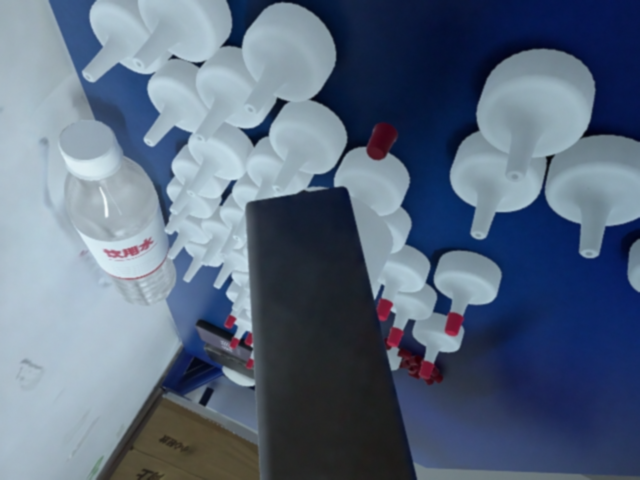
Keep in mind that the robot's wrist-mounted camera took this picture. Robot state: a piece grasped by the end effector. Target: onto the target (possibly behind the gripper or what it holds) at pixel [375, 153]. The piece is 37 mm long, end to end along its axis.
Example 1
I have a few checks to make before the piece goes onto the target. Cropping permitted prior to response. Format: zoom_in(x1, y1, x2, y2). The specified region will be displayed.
zoom_in(270, 100, 450, 280)
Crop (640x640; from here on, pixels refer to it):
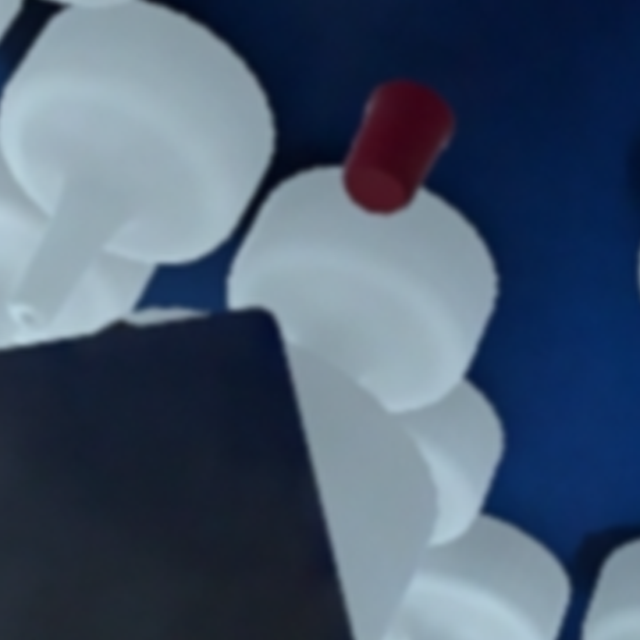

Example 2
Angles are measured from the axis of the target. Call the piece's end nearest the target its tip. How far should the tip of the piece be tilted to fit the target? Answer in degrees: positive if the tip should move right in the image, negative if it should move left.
-3°

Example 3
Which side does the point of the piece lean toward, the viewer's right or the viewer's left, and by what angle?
The viewer's right, 3°

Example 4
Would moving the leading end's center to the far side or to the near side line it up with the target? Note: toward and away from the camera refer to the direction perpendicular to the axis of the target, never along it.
near side

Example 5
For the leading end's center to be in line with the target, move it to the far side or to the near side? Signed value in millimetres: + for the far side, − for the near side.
-4.0

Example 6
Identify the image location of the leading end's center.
(254,444)

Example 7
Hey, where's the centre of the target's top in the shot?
(374,191)

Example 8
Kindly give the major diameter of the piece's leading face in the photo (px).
395 px

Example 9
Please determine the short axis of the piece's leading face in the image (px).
198 px

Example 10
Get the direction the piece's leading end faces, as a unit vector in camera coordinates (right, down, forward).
[0.44, -0.78, 0.45]

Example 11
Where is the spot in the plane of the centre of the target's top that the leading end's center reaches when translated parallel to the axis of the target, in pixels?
(362,218)

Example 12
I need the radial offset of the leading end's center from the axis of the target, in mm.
4.0 mm
